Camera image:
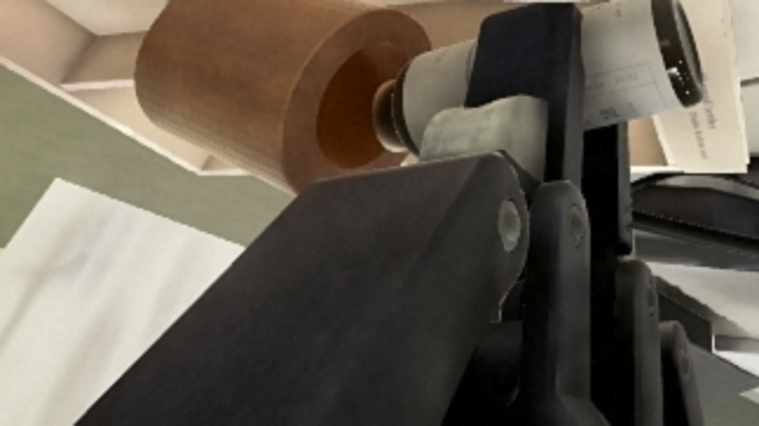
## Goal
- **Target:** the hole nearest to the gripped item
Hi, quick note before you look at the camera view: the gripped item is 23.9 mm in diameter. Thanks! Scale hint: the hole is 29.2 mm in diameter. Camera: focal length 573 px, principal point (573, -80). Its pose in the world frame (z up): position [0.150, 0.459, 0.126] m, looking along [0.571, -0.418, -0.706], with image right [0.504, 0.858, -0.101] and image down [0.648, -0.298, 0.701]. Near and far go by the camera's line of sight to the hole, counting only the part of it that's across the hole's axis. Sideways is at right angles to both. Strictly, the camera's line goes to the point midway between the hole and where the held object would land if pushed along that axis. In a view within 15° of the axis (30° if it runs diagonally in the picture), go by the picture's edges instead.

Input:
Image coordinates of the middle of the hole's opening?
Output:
(369, 104)
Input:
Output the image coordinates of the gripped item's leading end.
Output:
(395, 115)
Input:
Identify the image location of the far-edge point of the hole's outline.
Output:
(407, 117)
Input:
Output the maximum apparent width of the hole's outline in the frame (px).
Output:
135 px
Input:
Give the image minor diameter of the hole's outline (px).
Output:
85 px
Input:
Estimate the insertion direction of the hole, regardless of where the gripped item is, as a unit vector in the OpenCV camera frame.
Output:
[-0.88, -0.10, 0.47]
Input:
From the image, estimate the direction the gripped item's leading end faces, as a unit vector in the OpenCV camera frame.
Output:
[-0.92, 0.30, 0.26]
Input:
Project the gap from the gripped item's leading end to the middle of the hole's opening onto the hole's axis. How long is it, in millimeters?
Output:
7.6 mm
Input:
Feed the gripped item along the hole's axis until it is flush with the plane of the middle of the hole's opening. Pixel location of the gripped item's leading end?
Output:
(371, 107)
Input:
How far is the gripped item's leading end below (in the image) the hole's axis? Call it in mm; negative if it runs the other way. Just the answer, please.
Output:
+0.5
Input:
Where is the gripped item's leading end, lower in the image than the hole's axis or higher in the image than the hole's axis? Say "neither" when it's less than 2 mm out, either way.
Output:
neither
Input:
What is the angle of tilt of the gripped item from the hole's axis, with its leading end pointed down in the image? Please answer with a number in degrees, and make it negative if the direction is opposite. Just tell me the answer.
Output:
+26
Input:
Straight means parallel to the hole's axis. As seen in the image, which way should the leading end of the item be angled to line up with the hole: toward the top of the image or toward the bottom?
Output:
top
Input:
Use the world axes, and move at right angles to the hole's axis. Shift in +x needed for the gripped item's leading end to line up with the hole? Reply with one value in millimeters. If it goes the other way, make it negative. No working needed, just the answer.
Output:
-1.0
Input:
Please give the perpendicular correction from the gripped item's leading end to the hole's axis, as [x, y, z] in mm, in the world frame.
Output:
[-1.0, 0.3, -0.2]
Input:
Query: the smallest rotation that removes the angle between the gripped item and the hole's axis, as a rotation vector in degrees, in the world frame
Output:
[24, -4, -7]
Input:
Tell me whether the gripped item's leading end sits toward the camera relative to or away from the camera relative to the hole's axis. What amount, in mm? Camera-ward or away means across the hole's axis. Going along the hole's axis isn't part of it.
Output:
Away, 1.0 mm
